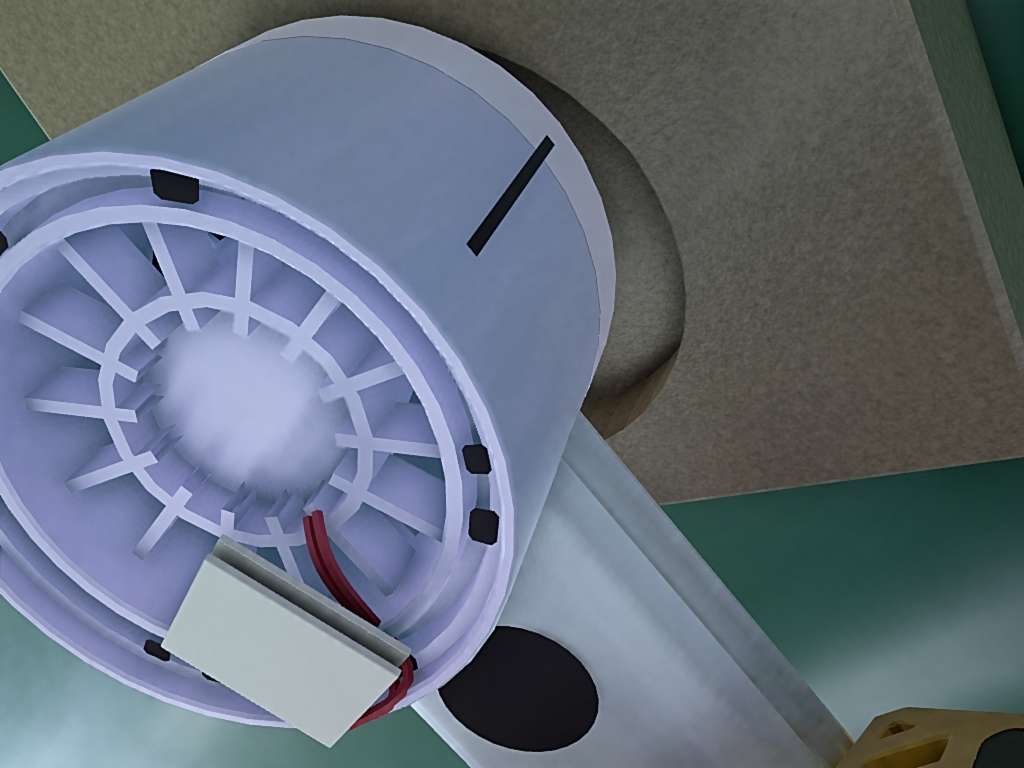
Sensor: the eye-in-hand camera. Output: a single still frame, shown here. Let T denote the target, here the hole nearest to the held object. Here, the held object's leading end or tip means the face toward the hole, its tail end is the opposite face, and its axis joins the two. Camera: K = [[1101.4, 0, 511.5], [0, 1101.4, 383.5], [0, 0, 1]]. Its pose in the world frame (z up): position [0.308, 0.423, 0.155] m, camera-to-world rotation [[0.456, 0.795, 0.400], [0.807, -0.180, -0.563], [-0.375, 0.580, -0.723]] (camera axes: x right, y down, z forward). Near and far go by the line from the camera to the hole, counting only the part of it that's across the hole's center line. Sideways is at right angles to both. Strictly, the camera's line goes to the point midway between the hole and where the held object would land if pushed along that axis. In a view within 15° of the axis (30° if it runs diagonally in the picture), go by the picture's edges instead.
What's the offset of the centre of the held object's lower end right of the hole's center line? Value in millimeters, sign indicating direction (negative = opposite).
-8.6
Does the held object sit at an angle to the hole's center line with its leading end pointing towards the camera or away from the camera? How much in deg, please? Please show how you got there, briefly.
If it were straight, the held object would be seen about 43° from end-on
It's seen about 31° from end-on
Its tail end leans 43 - 31 = 12° towards the camera, so its leading end points away from the camera
Answer: 12° away
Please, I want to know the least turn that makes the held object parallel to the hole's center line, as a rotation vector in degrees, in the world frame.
[11, 4, 0]
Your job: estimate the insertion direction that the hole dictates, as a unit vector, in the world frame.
[0.00, 0.00, -1.00]
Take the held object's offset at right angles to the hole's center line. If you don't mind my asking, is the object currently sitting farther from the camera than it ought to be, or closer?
closer
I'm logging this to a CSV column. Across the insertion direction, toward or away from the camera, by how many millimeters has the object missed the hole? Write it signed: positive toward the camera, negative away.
3.7
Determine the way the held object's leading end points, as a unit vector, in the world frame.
[0.06, -0.19, -0.98]
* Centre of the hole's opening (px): (452, 272)
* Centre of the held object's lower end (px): (384, 256)
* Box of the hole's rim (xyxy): [245, 38, 685, 458]
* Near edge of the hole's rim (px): (595, 115)
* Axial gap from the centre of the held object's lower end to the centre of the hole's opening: 11.2 mm
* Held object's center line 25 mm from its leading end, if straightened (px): (287, 361)
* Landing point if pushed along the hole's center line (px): (420, 217)
